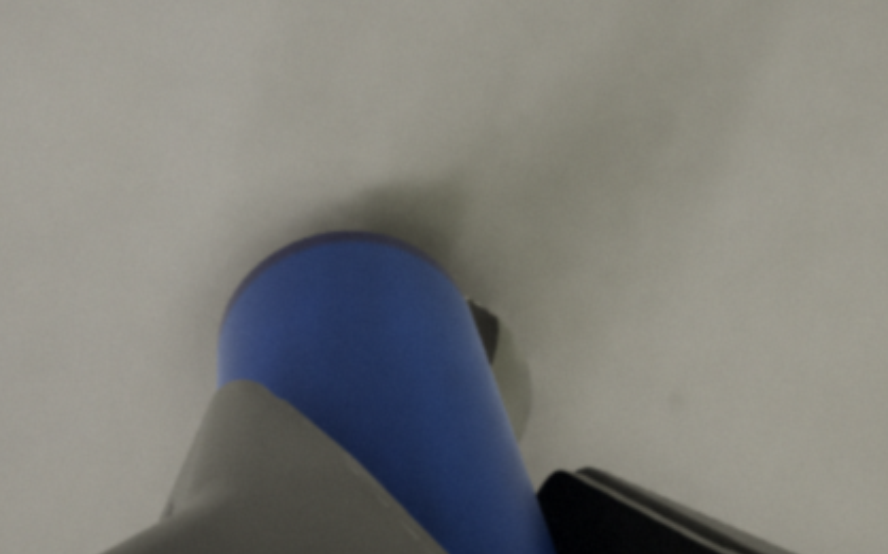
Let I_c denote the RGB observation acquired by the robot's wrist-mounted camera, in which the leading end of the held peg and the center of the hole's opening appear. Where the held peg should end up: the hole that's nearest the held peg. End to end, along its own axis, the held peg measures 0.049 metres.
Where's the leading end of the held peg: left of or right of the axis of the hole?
left
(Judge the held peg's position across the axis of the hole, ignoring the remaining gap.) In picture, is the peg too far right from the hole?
No
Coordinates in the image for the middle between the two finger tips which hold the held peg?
[376, 488]
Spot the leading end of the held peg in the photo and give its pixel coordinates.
[347, 346]
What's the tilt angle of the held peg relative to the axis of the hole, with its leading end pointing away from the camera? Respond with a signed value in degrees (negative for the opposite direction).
-4.4
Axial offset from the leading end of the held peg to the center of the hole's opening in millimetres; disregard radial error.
10.3 mm
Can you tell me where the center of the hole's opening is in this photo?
[415, 402]
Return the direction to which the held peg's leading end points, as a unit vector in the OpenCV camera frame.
[-0.19, -0.40, 0.90]
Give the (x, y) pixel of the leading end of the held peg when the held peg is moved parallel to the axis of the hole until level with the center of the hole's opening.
[334, 293]
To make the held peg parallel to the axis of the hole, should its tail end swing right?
yes
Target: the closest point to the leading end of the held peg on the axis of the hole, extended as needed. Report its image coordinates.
[434, 463]
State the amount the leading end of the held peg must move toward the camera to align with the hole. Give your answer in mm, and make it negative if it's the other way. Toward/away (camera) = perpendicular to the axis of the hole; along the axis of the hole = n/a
-9.5
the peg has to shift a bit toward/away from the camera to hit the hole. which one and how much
away, 9.5 mm
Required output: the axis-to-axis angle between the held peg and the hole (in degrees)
4.8 degrees
